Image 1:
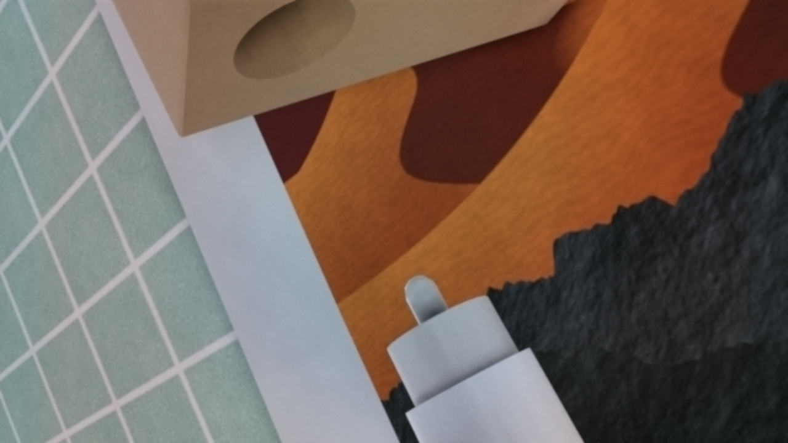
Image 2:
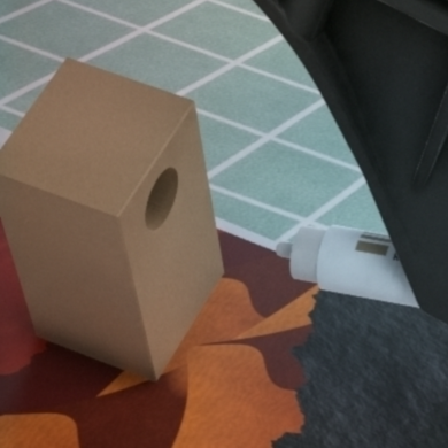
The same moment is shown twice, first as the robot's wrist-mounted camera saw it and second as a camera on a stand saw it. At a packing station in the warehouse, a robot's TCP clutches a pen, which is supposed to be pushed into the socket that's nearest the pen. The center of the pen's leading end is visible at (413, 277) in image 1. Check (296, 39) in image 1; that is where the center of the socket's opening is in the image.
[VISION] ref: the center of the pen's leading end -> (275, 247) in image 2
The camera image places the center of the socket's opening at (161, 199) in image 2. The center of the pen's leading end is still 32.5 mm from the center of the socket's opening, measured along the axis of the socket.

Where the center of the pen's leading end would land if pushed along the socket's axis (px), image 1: (291, 49)
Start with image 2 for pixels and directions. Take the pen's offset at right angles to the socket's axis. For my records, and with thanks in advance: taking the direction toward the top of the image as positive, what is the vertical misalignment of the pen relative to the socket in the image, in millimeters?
-2 mm
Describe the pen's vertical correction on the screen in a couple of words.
Move it up
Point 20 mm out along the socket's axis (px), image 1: (371, 179)
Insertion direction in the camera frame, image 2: [-0.90, -0.32, 0.29]
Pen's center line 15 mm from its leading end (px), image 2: (334, 258)
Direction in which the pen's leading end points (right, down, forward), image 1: [-0.45, -0.84, 0.30]
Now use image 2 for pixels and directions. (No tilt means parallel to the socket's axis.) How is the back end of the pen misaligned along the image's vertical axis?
Tilted up
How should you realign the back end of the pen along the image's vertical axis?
Tilt it down
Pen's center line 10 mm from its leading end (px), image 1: (454, 354)
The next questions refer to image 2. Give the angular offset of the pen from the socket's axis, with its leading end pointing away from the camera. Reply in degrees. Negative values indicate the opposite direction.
0
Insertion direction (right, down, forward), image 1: [-0.47, -0.87, 0.15]
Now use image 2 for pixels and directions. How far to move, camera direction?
1 mm away from the camera.
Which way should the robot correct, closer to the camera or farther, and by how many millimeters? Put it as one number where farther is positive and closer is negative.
+1 mm
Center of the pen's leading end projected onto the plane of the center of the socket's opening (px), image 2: (157, 204)
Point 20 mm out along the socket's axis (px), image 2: (234, 225)
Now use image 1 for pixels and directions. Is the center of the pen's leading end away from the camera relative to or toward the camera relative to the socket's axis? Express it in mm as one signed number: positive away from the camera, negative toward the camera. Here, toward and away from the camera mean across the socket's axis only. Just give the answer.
2
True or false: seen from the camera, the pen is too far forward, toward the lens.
False
